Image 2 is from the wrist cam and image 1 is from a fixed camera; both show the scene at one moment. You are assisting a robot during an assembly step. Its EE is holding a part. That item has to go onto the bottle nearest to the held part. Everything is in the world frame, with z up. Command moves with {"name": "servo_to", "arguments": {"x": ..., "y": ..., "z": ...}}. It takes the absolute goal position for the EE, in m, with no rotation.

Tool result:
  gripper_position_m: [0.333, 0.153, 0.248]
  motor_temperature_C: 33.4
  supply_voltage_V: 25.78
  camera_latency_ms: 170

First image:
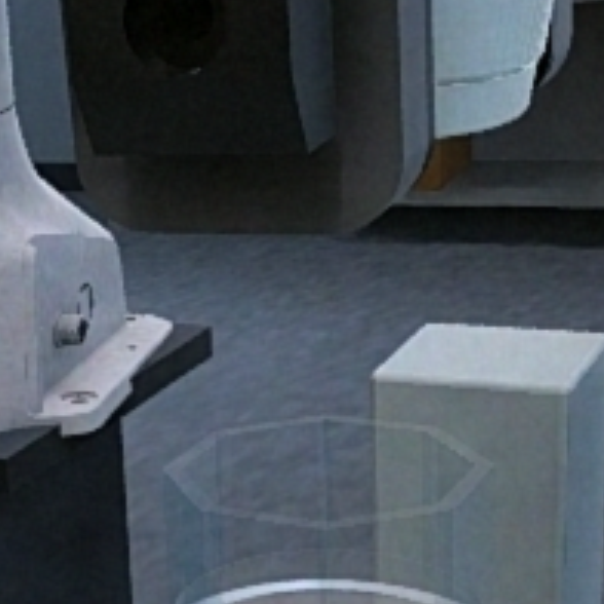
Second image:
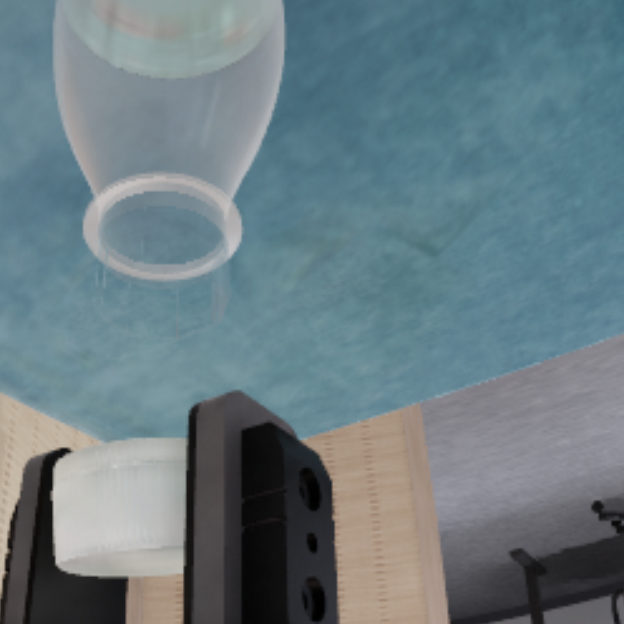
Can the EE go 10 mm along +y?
{"name": "servo_to", "arguments": {"x": 0.333, "y": 0.163, "z": 0.248}}
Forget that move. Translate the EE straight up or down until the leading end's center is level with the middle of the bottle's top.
{"name": "servo_to", "arguments": {"x": 0.333, "y": 0.153, "z": 0.217}}
